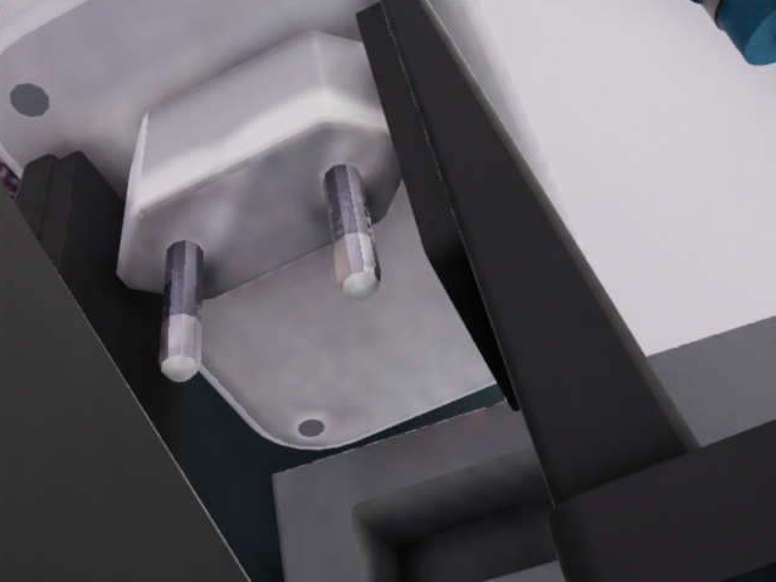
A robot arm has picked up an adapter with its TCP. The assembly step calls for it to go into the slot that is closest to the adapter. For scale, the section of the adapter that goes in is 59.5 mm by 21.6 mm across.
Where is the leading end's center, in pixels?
(438, 362)
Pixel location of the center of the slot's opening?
(505, 513)
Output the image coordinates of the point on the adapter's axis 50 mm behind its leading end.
(297, 144)
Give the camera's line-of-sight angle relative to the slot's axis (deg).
21 degrees
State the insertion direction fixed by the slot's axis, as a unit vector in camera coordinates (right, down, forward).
[0.31, 0.50, 0.81]
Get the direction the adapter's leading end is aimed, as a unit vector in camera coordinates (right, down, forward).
[0.42, 0.65, 0.64]
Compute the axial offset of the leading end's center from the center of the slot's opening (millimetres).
33.2 mm
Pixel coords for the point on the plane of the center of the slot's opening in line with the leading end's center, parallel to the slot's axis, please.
(481, 435)
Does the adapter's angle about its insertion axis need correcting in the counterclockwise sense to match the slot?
No.
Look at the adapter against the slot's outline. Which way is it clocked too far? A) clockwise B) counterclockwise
B
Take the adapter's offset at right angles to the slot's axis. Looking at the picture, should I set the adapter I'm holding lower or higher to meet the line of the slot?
lower
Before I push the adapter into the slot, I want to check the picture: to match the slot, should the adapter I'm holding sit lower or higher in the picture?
lower
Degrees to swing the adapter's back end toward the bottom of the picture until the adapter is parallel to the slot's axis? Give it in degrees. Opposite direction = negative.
12
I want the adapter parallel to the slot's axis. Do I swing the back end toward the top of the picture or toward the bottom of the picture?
Down
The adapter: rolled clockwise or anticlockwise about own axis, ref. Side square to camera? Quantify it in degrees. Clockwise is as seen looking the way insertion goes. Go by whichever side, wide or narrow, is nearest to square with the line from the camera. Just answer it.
Clockwise, 14 degrees
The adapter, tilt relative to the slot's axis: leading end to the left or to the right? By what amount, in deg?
Right, 8 degrees
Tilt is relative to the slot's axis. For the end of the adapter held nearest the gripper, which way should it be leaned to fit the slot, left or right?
right
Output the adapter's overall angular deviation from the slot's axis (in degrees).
15 degrees
